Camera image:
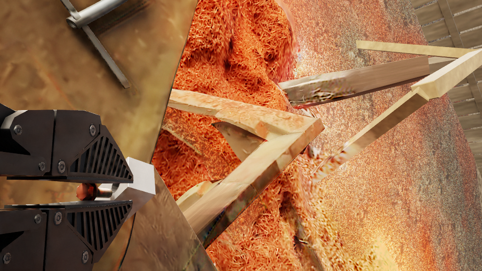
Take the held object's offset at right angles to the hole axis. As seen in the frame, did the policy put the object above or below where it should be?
Below

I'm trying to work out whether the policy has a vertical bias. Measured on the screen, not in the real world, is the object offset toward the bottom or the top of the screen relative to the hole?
Bottom

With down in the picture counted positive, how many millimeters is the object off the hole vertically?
6.2 mm

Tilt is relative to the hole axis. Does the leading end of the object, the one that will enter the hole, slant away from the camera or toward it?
away

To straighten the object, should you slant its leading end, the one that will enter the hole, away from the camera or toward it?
toward

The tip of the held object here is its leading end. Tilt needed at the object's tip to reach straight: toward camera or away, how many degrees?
Toward, 28°

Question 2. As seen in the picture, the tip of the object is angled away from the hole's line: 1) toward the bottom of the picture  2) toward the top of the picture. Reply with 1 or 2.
2

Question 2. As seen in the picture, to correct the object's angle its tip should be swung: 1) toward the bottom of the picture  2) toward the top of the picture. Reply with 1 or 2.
1
